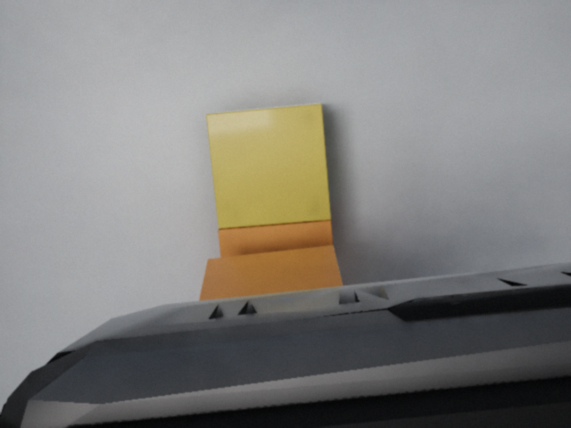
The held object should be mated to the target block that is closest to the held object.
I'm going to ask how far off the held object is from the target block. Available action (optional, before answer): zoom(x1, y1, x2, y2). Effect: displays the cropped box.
zoom(150, 150, 400, 400)
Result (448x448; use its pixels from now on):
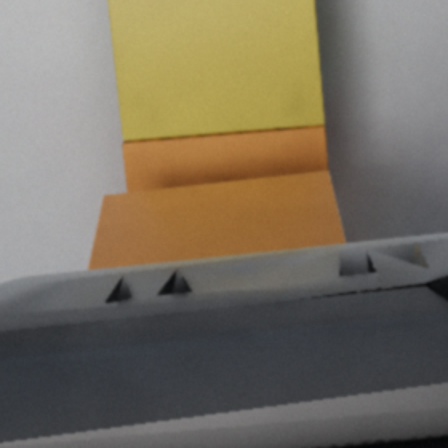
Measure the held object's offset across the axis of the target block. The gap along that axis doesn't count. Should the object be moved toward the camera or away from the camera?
toward the camera
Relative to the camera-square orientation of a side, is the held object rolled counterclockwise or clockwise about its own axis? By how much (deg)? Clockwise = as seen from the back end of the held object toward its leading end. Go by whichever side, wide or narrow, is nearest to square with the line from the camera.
5° counterclockwise
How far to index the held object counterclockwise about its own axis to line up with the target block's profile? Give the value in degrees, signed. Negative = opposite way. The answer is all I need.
-1
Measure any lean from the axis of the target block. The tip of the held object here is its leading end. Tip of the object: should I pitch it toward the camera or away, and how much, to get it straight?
Away, 9°
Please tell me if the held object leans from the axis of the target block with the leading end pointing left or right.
left
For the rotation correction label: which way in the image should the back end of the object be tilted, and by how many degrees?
Left, 5°
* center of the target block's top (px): (232, 233)
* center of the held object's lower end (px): (228, 282)
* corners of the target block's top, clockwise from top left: (120, 142), (325, 125), (342, 323), (142, 338)
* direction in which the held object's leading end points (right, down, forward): [-0.02, -0.33, 0.94]
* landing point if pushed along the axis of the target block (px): (234, 249)
